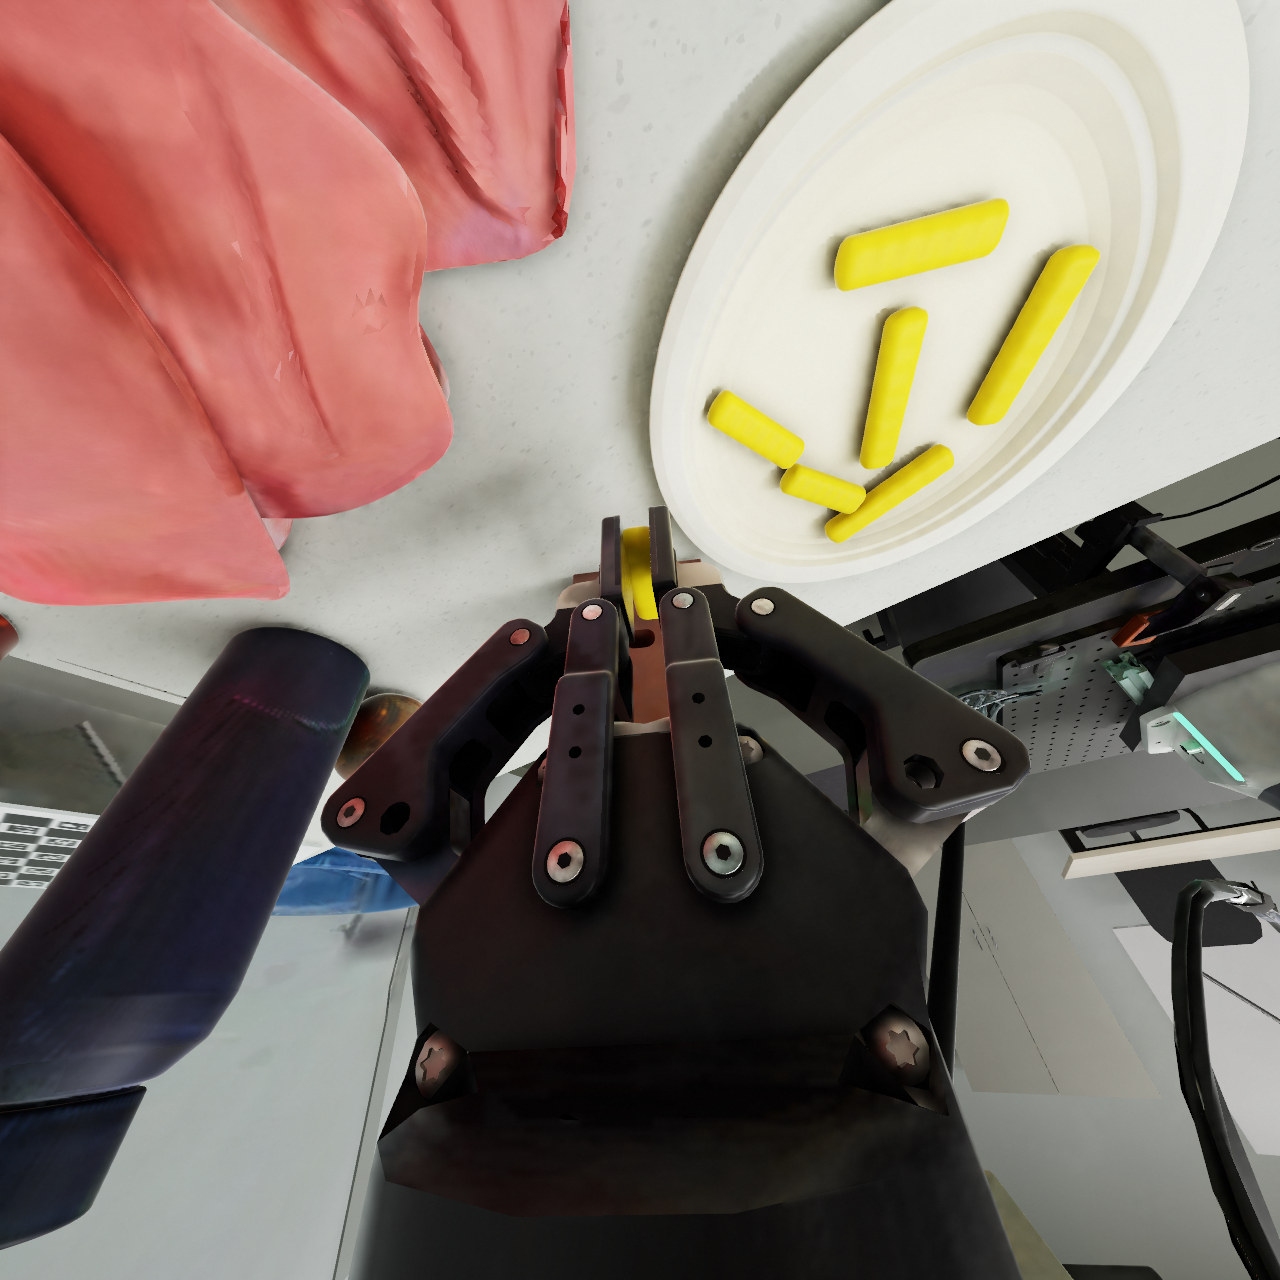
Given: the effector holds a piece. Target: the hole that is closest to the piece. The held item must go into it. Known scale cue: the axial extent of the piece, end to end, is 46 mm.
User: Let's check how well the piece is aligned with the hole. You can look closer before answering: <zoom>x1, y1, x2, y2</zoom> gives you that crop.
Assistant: <zoom>580, 480, 760, 660</zoom>
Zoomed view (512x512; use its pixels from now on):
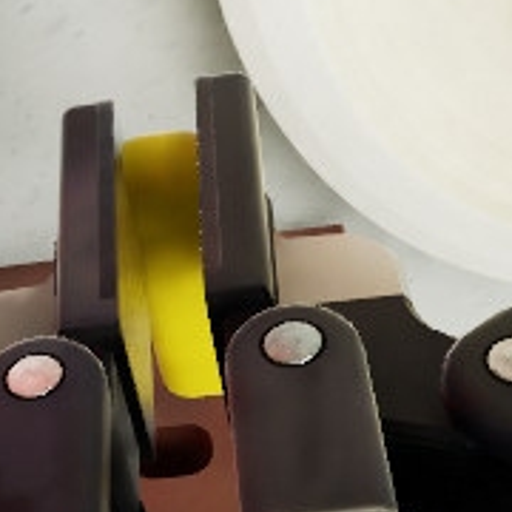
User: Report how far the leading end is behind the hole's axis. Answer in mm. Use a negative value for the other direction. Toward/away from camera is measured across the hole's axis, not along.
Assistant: -2.1
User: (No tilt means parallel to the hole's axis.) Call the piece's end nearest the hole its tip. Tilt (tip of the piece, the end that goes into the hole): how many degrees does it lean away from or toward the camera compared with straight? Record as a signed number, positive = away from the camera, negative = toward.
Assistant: 9°
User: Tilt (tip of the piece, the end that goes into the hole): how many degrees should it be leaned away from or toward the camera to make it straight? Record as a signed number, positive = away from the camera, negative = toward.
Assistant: -9°
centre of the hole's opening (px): (170,451)
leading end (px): (206,376)
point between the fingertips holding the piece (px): (164,163)
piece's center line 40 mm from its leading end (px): (166,186)
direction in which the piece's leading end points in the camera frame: [0.14, 0.50, 0.86]
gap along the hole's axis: 17.4 mm
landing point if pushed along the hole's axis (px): (220,451)
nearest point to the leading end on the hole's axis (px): (153,377)
